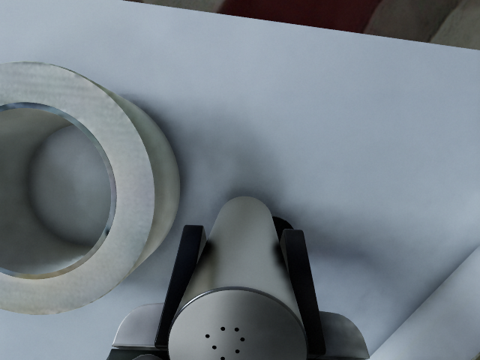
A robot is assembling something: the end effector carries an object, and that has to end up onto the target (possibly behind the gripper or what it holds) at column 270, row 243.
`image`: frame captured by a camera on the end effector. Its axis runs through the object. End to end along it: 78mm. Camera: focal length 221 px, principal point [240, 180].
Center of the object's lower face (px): [244, 223]
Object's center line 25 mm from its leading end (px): [243, 243]
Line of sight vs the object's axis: 21°
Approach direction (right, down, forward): [0.04, -0.07, 1.00]

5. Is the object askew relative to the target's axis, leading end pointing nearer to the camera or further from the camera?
Nearer
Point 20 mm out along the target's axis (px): [274, 257]

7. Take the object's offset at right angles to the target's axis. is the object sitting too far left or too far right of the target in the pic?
too far left

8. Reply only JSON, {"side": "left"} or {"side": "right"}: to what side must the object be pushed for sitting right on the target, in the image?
{"side": "right"}
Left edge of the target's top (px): [243, 246]
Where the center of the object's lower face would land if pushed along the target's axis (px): [244, 220]
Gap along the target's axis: 6.4 mm

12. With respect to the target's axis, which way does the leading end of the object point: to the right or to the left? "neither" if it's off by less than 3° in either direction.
neither

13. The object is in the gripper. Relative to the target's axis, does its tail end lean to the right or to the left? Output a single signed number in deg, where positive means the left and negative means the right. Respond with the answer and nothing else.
1

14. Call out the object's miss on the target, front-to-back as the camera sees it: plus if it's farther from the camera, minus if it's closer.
-15.8 mm

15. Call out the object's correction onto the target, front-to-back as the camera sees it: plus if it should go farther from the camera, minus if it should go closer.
+15.8 mm
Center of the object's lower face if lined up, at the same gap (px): [271, 247]
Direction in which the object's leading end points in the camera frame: [0.04, -0.17, 0.98]
